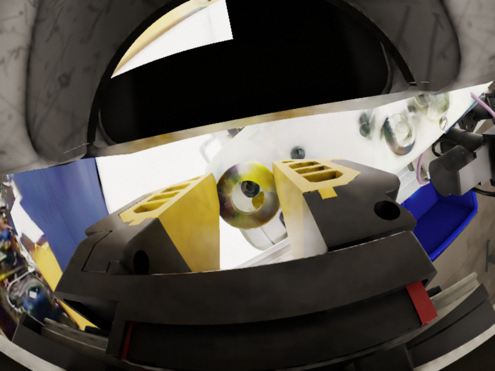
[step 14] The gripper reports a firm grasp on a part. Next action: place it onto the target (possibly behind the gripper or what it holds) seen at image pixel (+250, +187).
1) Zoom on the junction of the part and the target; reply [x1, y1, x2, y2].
[190, 150, 310, 270]
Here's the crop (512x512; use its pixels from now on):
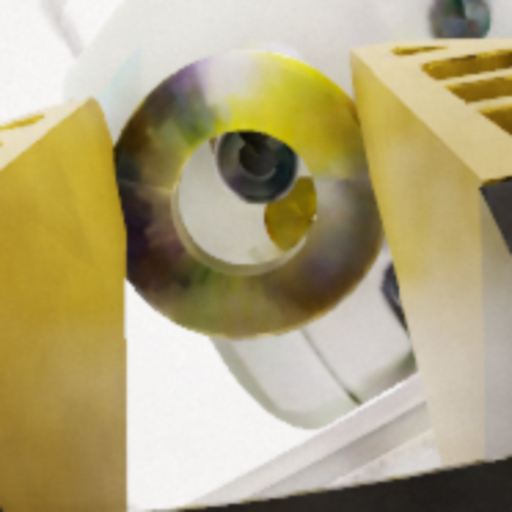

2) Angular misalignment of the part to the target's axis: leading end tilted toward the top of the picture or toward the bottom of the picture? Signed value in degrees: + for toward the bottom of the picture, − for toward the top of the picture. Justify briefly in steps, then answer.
Leading end at (244, 194)
10 mm back along its center line: (239, 212)
If it were straight, that would be at (241, 210)
The difference has a component of 2.4 px toward the bottom of the picture
At about 8.38 px/mm, that's 2.4 / 8.38 = 0.3 mm
Its tail end leans asin(0.3 / 10) = 2° that way, so its leading end points toward the top of the picture
Final answer: -2

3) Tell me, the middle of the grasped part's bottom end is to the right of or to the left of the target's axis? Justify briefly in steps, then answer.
Leading end at (244, 194), target at (257, 161)
Gap along the axis ≈ 1.9 mm
Pushed straight on, it lands at (244, 191)
Its miss has a component of 13.0 px to the left
Scale that way ≈ 7.74 px/mm
Offset = 13.0 / 7.74 = 1.7 mm
Final answer: Left

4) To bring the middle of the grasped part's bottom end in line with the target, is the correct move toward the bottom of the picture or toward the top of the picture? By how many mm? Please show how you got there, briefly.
Leading end at (244, 194), target at (257, 161)
Gap along the axis ≈ 1.9 mm
Pushed straight on, it lands at (244, 191)
Its miss has a component of 30.7 px toward the bottom of the picture
Scale that way ≈ 7.64 px/mm
Offset = 30.7 / 7.64 = 4.0 mm
Final answer: Up, 4.0 mm
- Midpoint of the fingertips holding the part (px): (231, 118)
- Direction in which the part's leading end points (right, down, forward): [0.05, -0.16, 0.99]
